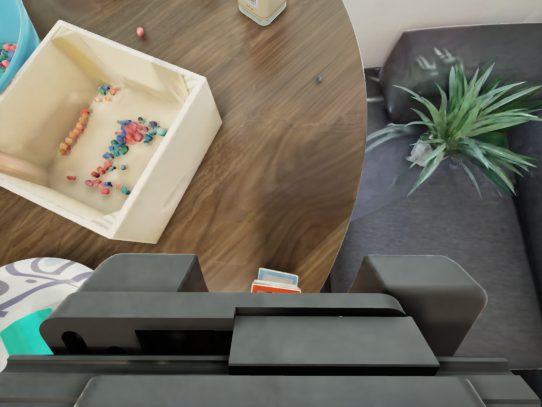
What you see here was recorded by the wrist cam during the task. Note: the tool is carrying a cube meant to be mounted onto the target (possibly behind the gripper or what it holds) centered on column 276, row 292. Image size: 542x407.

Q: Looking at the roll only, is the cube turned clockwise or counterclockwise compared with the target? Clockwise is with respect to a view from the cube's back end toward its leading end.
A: Counterclockwise
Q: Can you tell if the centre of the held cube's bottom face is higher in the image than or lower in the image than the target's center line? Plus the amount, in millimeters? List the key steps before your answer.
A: Leading end at [272, 304], target at [276, 292]
Gap along the axis ≈ 7.0 mm
Pushed straight on, it lands at [272, 302]
Its miss has a component of 10.5 px down in the image
Scale that way ≈ 1.47 px/mm
Offset = 10.5 / 1.47 = 7.1 mm
=> Lower, 7.1 mm
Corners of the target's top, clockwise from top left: [260, 269], [298, 276], [292, 316], [253, 308]
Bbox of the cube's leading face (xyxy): [248, 279, 296, 330]
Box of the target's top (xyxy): [253, 269, 298, 316]
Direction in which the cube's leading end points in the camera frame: [0.00, 0.19, 0.98]
